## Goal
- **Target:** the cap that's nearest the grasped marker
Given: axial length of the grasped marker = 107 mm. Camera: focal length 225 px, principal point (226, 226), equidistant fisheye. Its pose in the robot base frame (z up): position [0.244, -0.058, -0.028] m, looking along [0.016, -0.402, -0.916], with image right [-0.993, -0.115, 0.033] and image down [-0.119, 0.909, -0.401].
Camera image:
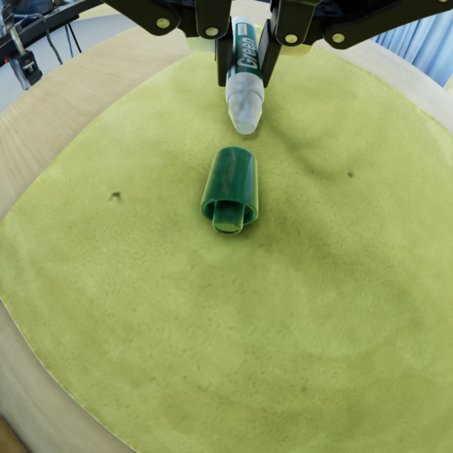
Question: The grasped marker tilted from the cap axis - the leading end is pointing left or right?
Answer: Right

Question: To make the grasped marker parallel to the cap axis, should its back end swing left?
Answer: No

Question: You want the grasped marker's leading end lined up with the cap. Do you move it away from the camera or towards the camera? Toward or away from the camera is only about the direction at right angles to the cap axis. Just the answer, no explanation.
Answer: Away

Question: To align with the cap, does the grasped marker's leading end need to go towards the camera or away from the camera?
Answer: Away

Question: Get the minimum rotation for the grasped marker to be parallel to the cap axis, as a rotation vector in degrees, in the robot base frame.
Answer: [8, 0, -5]

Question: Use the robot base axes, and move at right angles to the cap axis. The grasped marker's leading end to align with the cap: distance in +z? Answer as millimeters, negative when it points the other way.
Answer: -4

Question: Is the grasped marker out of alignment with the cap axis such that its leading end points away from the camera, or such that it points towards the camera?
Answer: Away

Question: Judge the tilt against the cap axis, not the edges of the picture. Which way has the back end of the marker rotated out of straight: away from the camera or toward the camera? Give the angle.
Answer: Toward the camera, 8°

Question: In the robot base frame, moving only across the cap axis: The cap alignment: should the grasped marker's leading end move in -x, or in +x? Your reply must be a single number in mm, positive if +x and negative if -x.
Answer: 2

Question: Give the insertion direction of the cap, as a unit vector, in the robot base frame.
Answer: [0.00, 1.00, 0.01]

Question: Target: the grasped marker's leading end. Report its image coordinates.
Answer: (245, 128)

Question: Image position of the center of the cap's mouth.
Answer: (235, 160)

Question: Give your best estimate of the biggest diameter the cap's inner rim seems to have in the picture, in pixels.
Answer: 39 px

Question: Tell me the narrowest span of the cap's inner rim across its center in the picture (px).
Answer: 25 px

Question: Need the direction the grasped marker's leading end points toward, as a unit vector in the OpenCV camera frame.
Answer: [-0.03, 0.96, -0.27]

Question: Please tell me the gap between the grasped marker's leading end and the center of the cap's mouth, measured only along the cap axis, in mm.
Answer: 15 mm

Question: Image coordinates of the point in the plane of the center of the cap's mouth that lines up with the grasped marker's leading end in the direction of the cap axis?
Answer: (242, 154)

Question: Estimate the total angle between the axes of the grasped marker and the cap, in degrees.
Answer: 10 degrees
